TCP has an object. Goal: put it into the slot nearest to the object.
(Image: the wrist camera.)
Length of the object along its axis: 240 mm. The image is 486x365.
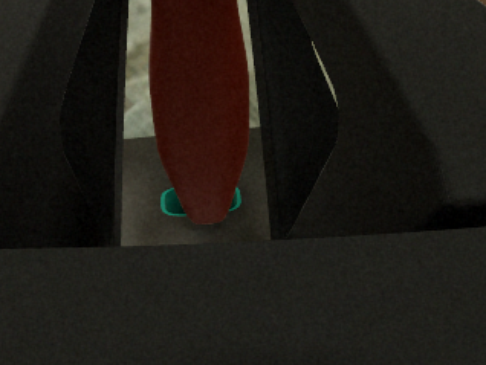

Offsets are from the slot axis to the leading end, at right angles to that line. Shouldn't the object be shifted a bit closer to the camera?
No
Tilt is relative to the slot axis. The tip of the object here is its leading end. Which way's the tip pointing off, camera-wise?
Away from the camera.
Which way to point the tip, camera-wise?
Toward the camera.
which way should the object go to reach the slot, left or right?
left
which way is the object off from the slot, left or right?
right
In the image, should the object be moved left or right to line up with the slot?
Left
